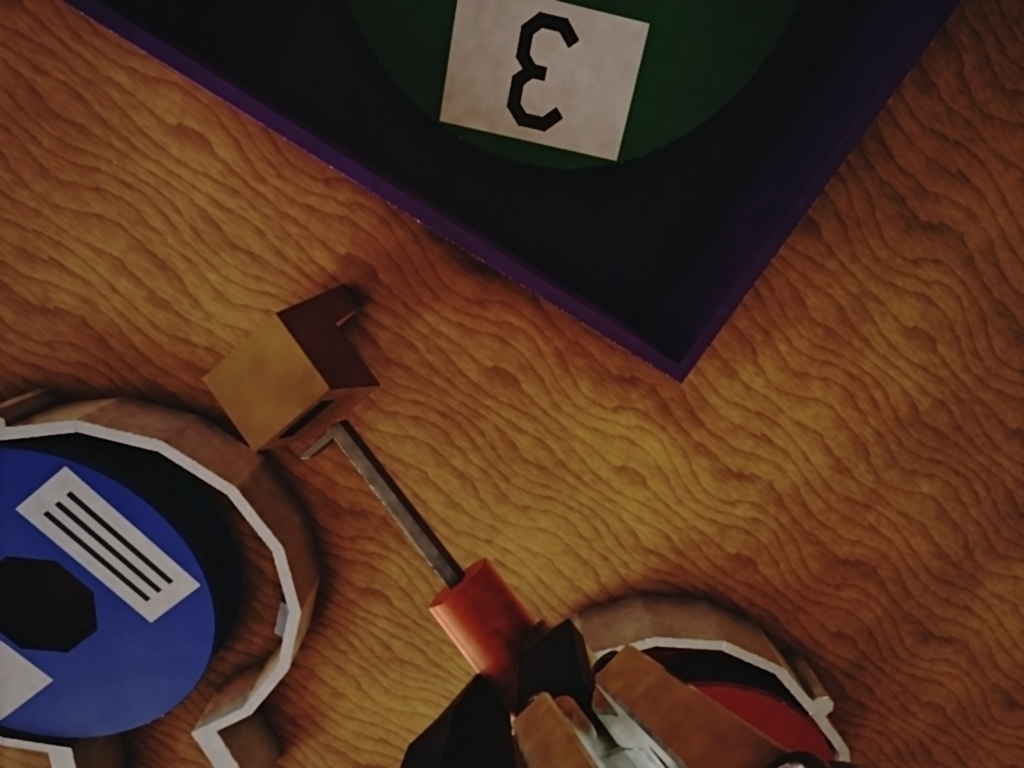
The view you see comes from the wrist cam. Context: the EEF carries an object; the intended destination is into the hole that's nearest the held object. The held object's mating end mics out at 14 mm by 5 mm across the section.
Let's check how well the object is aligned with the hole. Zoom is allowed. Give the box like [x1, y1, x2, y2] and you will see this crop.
[220, 310, 530, 620]
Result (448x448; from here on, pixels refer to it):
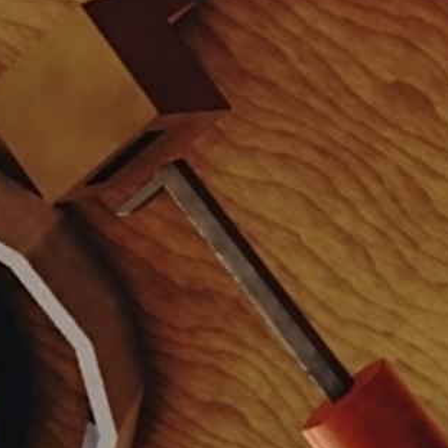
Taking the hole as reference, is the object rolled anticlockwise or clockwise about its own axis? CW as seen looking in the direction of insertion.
Clockwise
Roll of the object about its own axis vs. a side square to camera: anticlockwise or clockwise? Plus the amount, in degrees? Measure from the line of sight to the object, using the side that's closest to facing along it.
Anticlockwise, 24°
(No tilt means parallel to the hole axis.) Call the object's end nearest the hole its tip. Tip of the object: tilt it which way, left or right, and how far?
2° to the right
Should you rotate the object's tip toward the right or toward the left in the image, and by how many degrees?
Toward the right, 2°
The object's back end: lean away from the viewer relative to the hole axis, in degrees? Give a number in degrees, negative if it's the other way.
2
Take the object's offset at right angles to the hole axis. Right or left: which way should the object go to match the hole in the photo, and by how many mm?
Left, 0.7 mm
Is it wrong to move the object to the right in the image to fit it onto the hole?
Yes
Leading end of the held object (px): (148, 183)
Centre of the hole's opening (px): (125, 157)
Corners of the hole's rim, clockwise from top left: (82, 186), (147, 132), (166, 129), (104, 182)
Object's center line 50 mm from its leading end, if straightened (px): (315, 416)
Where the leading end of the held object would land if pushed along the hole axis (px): (131, 158)
